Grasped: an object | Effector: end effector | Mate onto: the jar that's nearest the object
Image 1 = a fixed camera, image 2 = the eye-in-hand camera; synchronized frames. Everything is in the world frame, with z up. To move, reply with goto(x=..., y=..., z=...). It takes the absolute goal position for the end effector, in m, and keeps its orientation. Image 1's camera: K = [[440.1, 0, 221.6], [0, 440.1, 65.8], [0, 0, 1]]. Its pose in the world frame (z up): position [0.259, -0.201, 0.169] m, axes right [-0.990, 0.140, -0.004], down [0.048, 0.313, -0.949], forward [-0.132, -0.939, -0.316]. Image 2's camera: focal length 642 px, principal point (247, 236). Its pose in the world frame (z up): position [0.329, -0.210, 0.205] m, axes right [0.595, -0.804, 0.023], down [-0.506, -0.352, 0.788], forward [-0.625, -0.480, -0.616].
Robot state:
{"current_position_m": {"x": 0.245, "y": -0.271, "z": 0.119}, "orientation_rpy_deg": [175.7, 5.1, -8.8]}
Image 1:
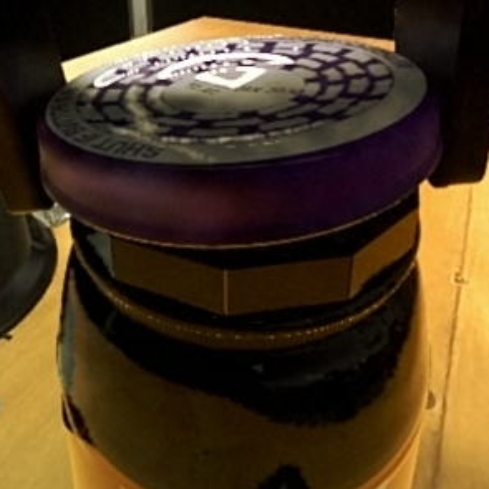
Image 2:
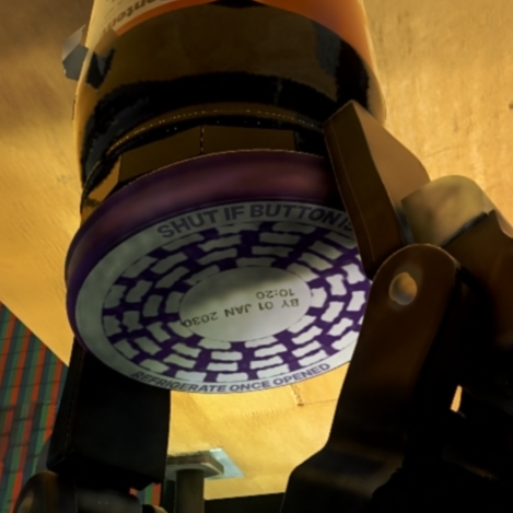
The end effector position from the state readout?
{"x": 0.245, "y": -0.271, "z": 0.119}
